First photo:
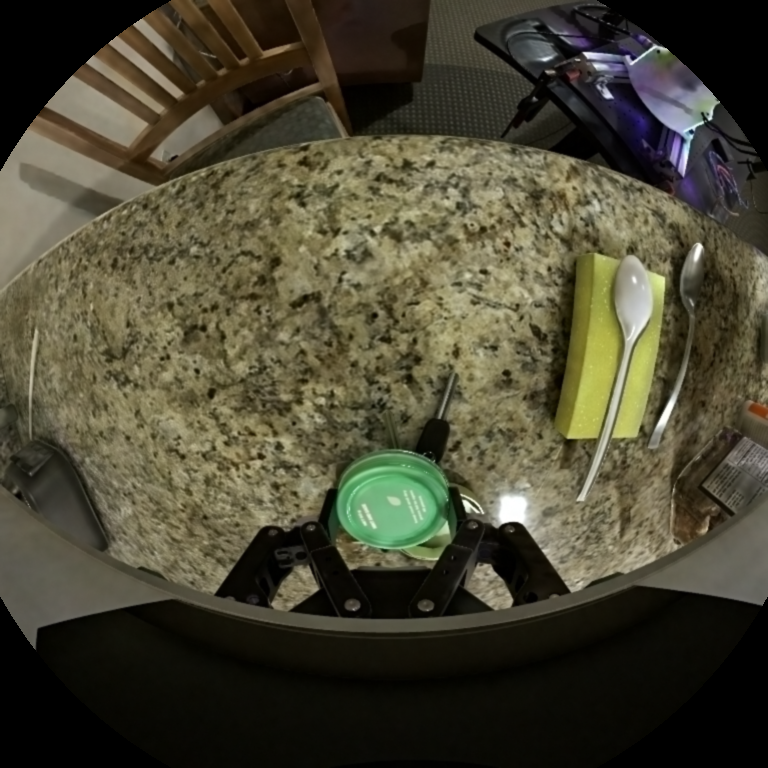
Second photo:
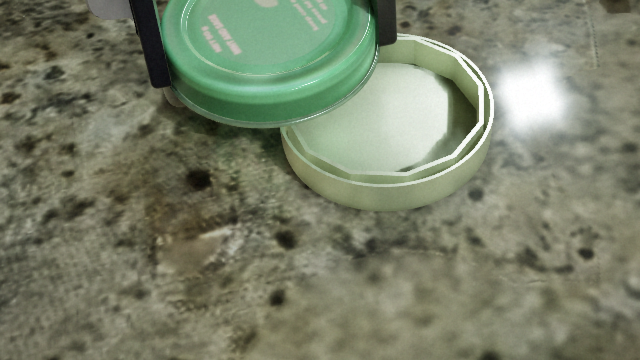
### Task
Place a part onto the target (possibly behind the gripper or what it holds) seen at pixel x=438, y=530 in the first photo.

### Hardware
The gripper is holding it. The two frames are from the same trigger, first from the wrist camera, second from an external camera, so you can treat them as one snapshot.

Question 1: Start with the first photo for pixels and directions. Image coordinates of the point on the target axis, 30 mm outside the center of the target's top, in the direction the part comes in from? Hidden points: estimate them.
(443, 562)

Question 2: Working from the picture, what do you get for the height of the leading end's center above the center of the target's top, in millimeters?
1 mm

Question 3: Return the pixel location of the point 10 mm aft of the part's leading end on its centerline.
(393, 507)

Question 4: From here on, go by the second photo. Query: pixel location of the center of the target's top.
(385, 100)

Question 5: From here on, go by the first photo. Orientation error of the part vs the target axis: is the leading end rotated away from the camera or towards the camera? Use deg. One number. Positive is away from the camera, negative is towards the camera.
-1

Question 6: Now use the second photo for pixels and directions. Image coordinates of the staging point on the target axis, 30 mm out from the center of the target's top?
(383, 26)

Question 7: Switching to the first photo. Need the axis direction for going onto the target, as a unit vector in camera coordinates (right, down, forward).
[0.04, -0.27, 0.96]

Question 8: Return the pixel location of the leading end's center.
(393, 497)

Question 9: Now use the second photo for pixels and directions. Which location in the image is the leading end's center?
(271, 49)

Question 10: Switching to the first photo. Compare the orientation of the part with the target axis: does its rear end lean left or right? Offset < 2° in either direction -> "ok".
ok

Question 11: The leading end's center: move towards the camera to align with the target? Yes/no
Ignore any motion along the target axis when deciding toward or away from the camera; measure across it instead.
no

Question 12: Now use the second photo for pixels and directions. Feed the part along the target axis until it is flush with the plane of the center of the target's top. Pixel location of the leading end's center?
(271, 52)

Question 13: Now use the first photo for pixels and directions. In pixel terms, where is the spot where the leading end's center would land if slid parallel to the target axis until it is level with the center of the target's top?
(393, 496)

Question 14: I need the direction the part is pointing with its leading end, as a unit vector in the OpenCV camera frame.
[0.03, -0.29, 0.96]
